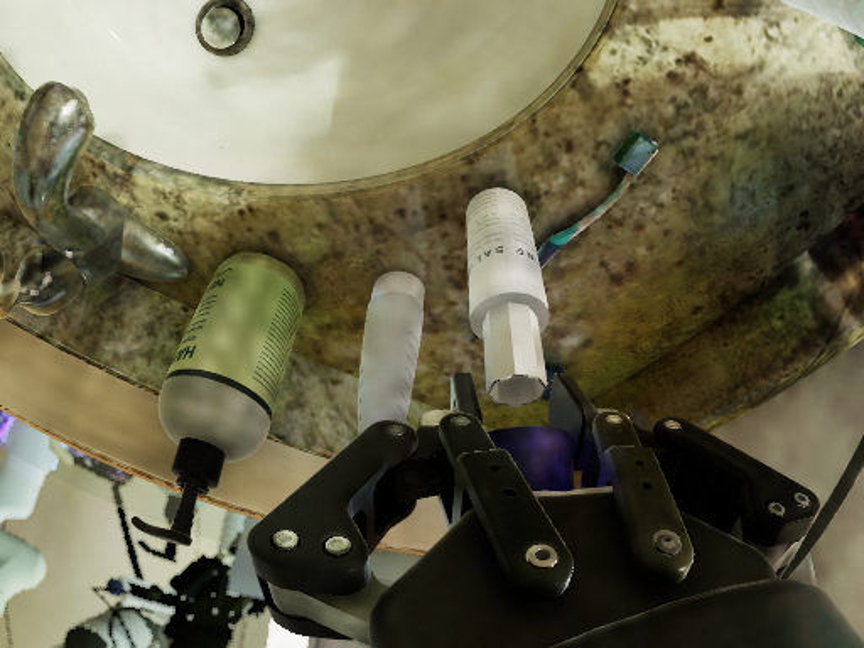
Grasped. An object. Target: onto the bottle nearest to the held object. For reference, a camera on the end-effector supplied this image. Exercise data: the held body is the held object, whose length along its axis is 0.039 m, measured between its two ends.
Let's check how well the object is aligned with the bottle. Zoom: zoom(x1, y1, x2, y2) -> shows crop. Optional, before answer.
zoom(420, 260, 620, 460)
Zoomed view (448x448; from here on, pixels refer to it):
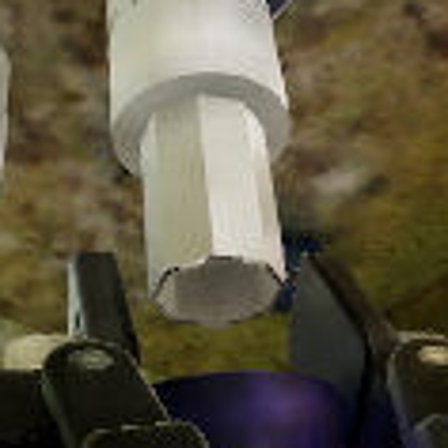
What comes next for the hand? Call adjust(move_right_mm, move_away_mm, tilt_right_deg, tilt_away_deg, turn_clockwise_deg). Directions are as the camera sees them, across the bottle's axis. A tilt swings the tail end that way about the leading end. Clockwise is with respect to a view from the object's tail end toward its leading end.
adjust(0.3, 3.7, 1, -10, 0)
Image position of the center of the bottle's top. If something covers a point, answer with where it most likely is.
(218, 293)
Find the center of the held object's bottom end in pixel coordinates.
(226, 404)
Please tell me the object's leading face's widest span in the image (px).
227 px
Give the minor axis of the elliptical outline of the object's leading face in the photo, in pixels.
62 px
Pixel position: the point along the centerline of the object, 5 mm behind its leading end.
(227, 435)
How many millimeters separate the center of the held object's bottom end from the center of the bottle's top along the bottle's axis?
23 mm
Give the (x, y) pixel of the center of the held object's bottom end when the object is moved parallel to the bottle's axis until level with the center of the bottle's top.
(215, 281)
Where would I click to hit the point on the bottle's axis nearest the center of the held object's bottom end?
(228, 414)
